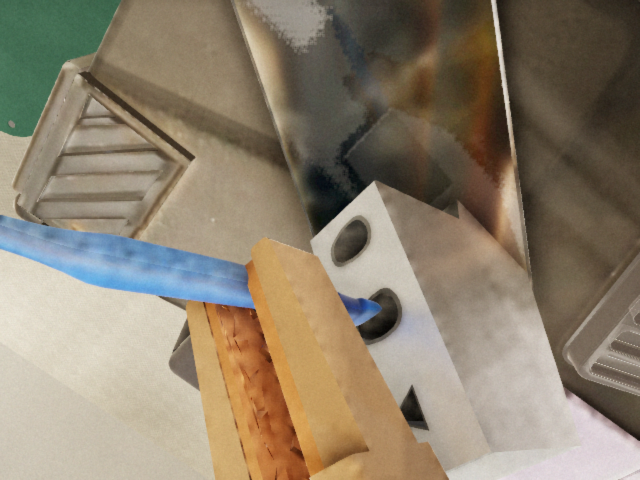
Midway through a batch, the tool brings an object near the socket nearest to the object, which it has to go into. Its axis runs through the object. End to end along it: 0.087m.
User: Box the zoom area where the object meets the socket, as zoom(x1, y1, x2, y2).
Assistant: zoom(320, 260, 420, 360)
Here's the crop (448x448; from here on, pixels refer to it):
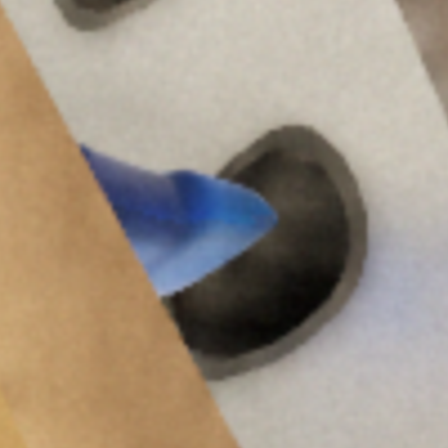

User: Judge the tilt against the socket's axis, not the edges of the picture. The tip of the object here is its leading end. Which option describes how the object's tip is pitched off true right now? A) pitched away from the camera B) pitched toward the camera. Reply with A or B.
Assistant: A

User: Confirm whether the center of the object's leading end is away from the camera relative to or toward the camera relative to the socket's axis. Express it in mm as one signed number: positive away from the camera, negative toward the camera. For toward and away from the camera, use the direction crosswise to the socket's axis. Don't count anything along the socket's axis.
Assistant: 0

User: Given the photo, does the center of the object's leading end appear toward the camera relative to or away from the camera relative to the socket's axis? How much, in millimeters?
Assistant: 0 mm

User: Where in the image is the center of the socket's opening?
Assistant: x=254, y=256

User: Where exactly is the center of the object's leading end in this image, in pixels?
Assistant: x=224, y=248

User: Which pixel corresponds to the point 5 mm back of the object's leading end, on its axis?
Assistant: x=174, y=238

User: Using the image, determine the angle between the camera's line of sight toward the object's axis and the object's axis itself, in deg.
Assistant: 31 degrees

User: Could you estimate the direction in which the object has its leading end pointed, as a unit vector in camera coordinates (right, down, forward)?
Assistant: [0.60, 0.22, 0.77]

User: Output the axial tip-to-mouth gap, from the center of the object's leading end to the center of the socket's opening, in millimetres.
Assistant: 2 mm

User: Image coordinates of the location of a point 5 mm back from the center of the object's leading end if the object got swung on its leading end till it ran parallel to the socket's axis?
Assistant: x=159, y=235

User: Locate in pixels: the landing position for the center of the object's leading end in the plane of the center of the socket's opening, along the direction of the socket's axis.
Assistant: x=248, y=253
